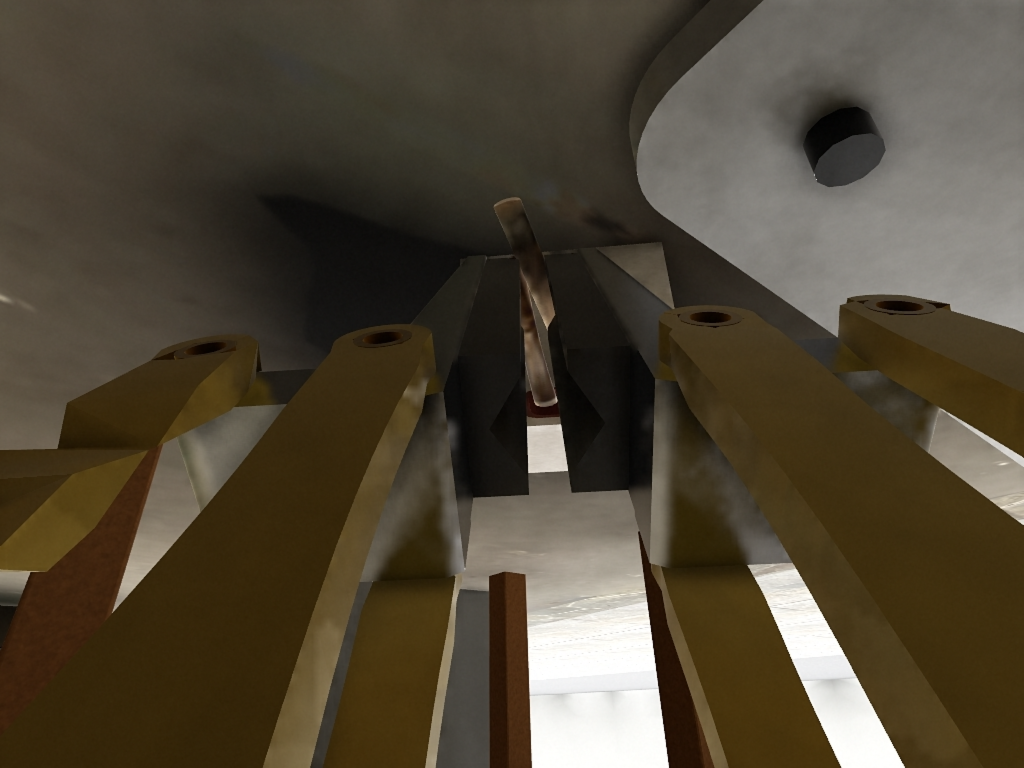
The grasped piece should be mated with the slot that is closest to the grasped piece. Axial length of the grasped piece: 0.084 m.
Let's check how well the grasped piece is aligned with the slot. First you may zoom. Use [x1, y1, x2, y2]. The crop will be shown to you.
[480, 230, 680, 430]
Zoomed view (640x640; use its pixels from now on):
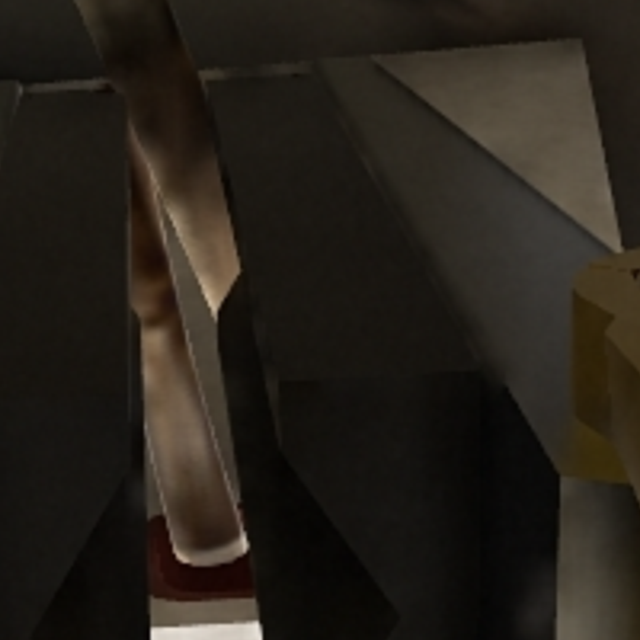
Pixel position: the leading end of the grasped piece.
(284, 543)
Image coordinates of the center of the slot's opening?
(286, 544)
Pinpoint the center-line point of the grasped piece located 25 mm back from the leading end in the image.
(237, 413)
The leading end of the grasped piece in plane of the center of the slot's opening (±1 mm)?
yes
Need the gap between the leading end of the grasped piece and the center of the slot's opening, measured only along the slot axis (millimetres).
0.6
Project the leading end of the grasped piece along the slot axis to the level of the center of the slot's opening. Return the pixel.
(284, 546)
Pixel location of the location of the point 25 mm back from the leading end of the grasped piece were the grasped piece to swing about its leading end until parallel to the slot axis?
(278, 413)
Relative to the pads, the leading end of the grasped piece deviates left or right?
right
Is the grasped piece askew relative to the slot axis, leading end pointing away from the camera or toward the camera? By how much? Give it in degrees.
1° toward
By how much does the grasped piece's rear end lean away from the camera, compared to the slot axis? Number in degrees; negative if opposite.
1
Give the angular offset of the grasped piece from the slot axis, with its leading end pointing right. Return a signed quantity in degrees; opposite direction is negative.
8
